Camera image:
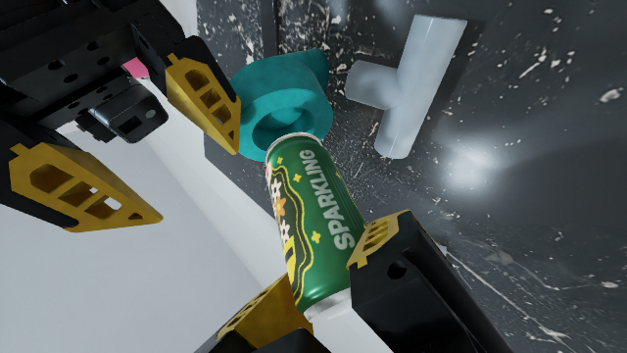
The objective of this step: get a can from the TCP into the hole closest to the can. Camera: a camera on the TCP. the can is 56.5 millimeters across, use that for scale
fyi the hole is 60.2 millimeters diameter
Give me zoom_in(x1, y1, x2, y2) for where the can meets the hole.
zoom_in(90, 13, 430, 353)
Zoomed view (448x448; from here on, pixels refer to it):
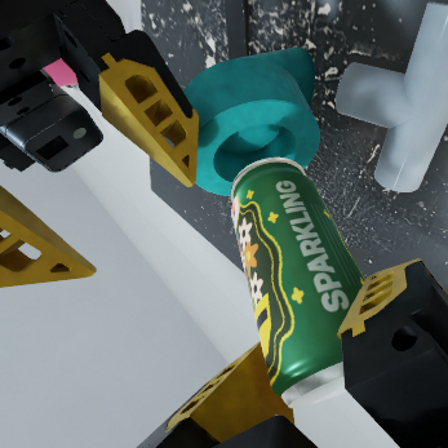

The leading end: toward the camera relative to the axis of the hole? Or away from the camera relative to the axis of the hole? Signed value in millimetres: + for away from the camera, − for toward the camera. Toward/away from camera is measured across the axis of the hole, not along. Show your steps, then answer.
Leading end at (269, 189), hole at (257, 157)
Gap along the axis ≈ 24.5 mm
Pushed straight in, it lands at (259, 161)
Its miss has a component of 4.4 px away from the camera
Scale that way ≈ 0.89 px/mm
Offset = 4.4 / 0.89 = 4.9 mm
Answer: +4.9

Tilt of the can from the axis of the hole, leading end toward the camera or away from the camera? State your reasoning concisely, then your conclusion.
If it were straight, the can would be seen about 58° from end-on
It's seen about 45° from end-on
Its rear end leans 58 - 45 = 13° toward the camera, so its leading end points away from the camera
Answer: away
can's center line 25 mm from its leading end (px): (279, 215)
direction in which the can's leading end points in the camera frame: [-0.30, -0.72, 0.62]
